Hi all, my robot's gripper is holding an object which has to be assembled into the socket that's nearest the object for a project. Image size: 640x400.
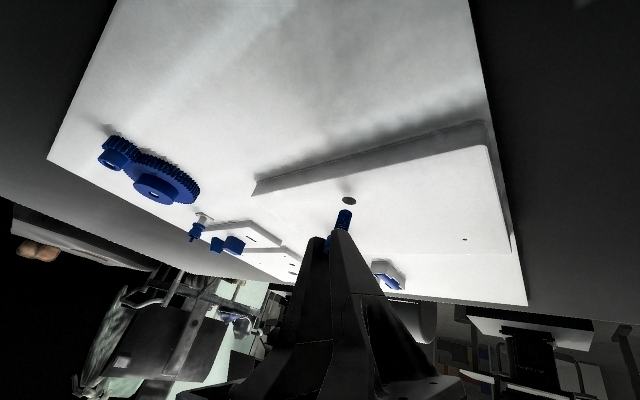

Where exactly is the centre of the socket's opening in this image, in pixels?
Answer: (349, 201)
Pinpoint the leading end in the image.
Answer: (345, 213)
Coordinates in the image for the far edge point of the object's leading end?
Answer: (344, 217)
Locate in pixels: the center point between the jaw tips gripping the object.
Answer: (328, 235)
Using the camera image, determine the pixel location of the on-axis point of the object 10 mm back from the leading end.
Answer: (342, 226)
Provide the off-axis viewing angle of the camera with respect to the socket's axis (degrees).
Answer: 59°
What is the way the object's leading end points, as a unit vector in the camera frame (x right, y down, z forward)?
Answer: [0.28, -0.72, 0.64]
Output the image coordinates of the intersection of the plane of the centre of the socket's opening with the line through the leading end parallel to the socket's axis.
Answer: (348, 200)
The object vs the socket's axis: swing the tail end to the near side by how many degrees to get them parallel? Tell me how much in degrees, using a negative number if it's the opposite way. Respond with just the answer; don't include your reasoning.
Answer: -10
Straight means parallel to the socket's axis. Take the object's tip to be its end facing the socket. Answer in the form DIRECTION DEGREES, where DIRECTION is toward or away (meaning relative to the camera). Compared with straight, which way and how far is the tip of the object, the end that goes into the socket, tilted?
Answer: away 10
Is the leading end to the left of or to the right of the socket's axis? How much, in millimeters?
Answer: 0 mm
